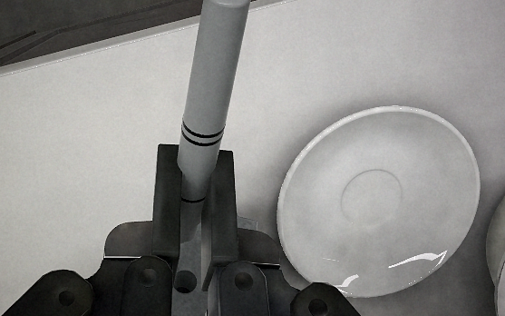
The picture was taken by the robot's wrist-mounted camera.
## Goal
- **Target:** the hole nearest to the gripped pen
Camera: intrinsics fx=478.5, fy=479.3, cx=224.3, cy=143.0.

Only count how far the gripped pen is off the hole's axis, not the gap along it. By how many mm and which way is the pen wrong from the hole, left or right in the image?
4.3 mm left

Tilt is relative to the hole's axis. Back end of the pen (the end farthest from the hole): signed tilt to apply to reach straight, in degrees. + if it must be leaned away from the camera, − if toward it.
-2°

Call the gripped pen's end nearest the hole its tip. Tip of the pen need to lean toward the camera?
No

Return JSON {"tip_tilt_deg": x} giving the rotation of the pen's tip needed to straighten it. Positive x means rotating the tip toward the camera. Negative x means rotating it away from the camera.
{"tip_tilt_deg": -2}
